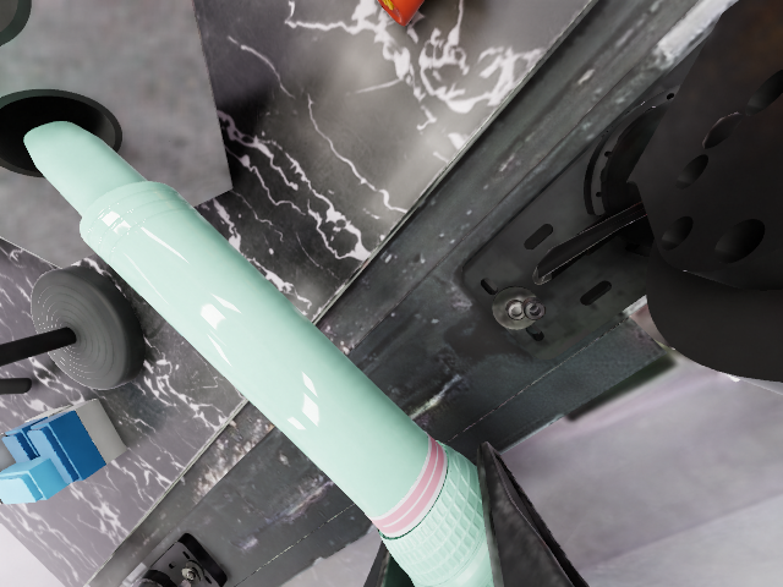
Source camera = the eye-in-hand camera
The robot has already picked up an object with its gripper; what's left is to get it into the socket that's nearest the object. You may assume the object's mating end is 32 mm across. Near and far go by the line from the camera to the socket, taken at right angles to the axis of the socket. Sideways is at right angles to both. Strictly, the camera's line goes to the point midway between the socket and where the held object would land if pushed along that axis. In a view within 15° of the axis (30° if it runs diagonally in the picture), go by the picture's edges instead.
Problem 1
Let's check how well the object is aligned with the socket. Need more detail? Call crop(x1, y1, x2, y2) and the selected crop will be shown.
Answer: crop(0, 0, 440, 440)
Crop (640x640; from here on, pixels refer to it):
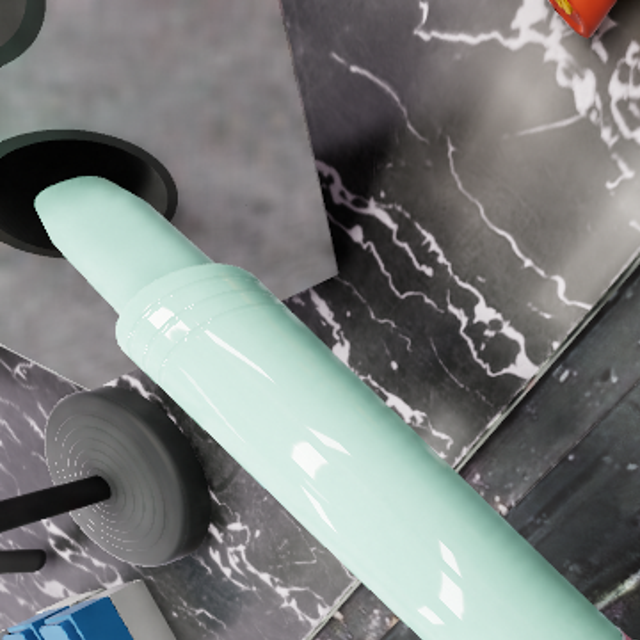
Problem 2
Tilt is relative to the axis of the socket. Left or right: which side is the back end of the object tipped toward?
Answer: Right
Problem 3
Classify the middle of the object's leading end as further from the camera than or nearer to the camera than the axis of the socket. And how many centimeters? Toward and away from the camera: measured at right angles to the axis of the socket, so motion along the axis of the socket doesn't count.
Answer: 0.68 cm nearer
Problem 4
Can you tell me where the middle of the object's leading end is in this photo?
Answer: (80, 202)
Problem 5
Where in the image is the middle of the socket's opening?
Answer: (85, 201)
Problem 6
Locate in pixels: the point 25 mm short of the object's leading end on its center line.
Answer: (161, 281)
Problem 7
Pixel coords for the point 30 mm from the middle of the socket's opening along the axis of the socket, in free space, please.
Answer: (166, 295)
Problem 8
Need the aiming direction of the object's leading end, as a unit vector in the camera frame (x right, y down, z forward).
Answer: [-0.70, -0.71, -0.07]
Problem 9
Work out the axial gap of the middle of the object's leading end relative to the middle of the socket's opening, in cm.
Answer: 0.62
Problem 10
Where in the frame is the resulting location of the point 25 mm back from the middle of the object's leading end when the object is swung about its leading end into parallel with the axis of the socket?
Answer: (152, 285)
